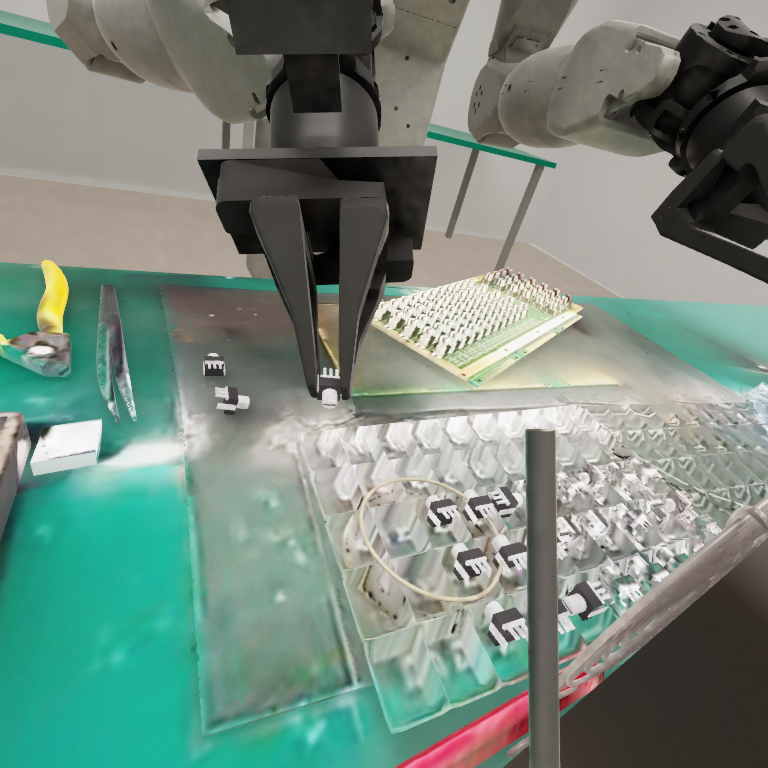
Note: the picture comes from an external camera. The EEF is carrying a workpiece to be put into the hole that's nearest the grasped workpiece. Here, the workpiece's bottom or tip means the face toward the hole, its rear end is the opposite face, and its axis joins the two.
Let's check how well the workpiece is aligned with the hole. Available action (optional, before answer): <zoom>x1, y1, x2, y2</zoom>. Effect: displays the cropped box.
<zoom>260, 370, 400, 510</zoom>
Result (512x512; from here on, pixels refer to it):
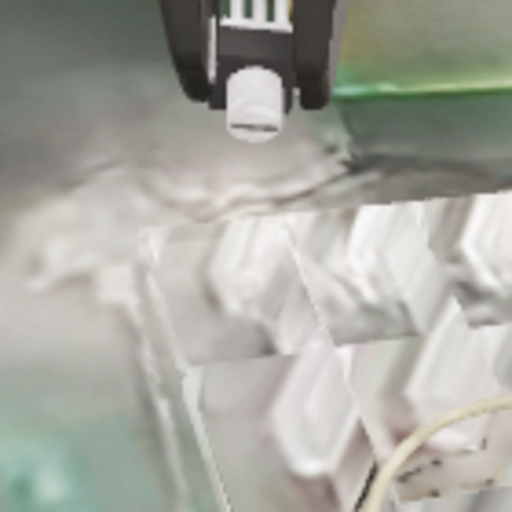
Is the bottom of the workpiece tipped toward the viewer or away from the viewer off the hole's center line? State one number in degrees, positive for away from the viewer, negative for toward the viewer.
13
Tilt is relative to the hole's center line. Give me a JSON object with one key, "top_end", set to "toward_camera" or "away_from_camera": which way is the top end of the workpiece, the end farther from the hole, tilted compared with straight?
{"top_end": "toward_camera"}
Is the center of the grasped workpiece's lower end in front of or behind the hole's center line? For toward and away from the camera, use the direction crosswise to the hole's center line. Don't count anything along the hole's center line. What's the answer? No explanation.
Behind
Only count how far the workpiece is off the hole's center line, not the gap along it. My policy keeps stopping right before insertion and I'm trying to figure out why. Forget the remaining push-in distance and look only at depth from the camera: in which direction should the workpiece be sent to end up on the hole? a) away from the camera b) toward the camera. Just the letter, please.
b
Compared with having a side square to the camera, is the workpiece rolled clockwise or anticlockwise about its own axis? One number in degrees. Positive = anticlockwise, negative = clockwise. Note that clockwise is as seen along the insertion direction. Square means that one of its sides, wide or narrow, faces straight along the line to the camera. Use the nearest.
9
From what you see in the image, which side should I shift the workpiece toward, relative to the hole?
The right
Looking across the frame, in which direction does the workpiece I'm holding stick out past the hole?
To the left.
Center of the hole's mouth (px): (232, 288)
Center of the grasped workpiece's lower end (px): (249, 97)
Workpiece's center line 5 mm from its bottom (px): (254, 69)
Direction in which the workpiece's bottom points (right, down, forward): [-0.22, 0.66, 0.72]
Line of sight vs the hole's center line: 47°
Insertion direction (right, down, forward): [-0.24, 0.80, 0.55]
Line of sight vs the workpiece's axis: 41°
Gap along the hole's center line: 25 mm
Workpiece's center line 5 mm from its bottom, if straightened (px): (256, 63)
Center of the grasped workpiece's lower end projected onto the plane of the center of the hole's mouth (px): (215, 254)
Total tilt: 13°
